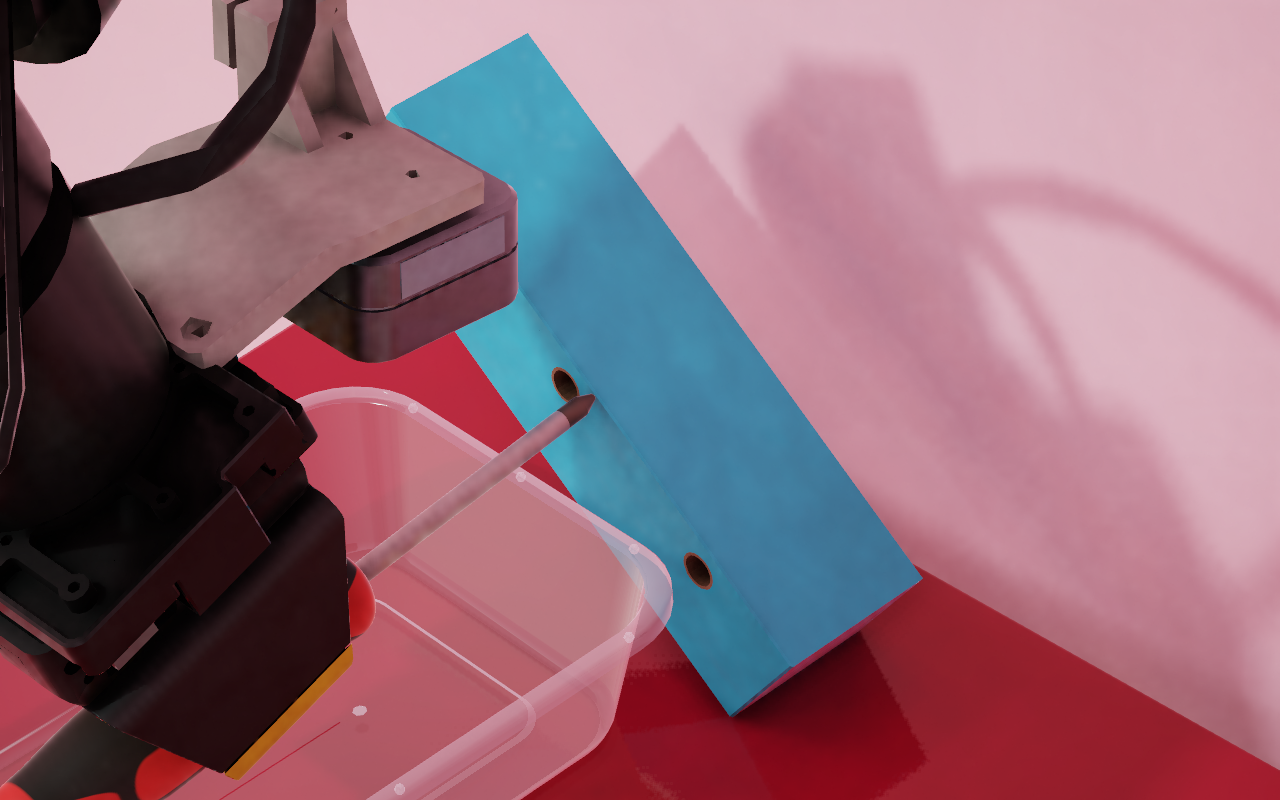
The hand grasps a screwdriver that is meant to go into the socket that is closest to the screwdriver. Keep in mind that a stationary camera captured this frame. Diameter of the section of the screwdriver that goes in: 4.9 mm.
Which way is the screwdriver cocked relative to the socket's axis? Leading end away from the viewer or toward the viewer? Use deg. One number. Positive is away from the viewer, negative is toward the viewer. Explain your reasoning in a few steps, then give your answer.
If it were straight, the screwdriver would be seen about 60° from end-on
It's seen about 65° from end-on
Its back end leans 65 - 60 = 5° away from the viewer, so its leading end points toward the viewer
So: -5
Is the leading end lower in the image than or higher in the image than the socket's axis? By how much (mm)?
Lower, 5.0 mm
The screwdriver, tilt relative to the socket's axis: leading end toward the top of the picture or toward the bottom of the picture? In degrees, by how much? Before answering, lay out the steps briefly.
Leading end at [593, 396]
50 mm back along its center line: [420, 528]
If it were straight, that would be at [415, 505]
The difference has a component of 22.0 px toward the bottom of the picture
At about 4.81 px/mm, that's 22.0 / 4.81 = 4.6 mm
Its back end leans asin(4.6 / 50) = 5° that way, so its leading end points toward the top of the picture
So: Up, 5°
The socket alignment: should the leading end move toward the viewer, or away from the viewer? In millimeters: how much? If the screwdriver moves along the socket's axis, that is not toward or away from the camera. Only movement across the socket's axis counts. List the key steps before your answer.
Leading end at [593, 396], socket at [565, 385]
Gap along the axis ≈ 0.6 mm
Pushed straight in, it lands at [595, 394]
Its miss has a component of 21.1 px toward the viewer
Scale that way ≈ 2.32 px/mm
Offset = 21.1 / 2.32 = 9.1 mm
So: Away, 9.1 mm
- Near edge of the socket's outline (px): [573, 381]
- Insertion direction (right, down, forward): [0.73, -0.45, 0.51]
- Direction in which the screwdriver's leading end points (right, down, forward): [0.72, -0.55, 0.43]
